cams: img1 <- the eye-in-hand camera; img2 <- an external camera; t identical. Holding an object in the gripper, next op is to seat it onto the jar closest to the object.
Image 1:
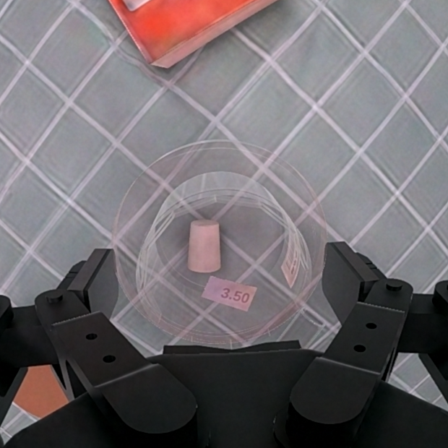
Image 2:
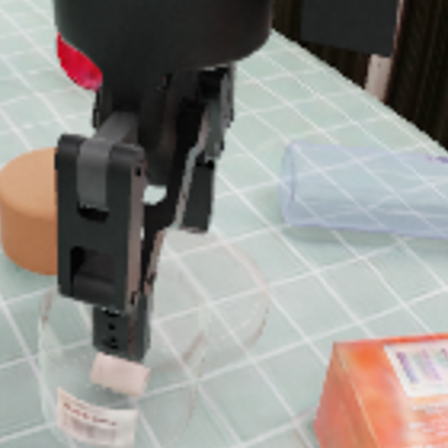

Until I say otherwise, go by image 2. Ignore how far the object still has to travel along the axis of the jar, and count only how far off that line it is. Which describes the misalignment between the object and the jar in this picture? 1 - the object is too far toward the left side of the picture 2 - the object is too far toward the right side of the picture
2
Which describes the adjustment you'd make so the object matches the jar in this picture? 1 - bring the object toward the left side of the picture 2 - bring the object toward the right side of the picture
1
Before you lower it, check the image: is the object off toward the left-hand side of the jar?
No
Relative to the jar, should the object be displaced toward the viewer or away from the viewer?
Away from the viewer
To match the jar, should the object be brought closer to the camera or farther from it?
Farther
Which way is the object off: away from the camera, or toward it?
toward
